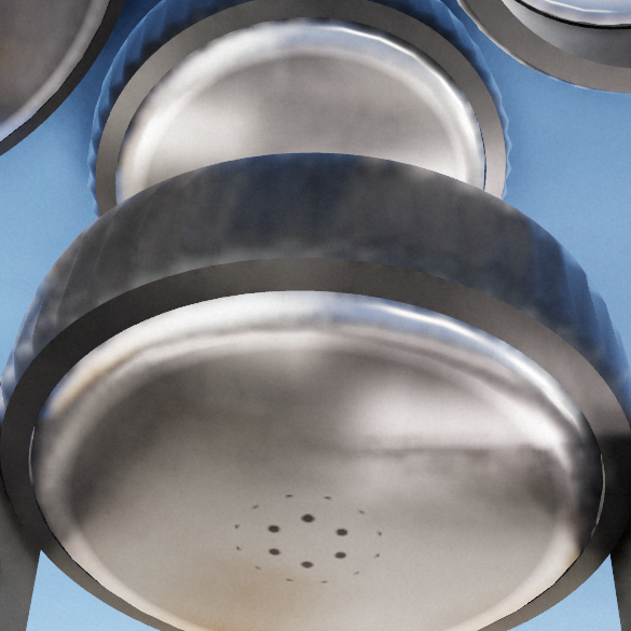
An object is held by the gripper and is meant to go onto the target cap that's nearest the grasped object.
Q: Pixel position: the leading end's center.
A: (313, 401)
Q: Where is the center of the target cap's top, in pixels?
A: (302, 210)
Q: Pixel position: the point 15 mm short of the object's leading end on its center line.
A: (308, 528)
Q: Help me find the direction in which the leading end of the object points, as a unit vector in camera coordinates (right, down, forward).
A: [0.08, -0.63, 0.77]
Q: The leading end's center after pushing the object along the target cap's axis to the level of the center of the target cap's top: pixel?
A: (290, 208)
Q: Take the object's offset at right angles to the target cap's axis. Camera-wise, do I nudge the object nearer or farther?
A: farther
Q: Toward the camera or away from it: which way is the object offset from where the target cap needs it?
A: Toward
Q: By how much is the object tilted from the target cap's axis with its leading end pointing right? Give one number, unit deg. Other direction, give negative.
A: 6
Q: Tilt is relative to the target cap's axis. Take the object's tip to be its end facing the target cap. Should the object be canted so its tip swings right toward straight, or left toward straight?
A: Left
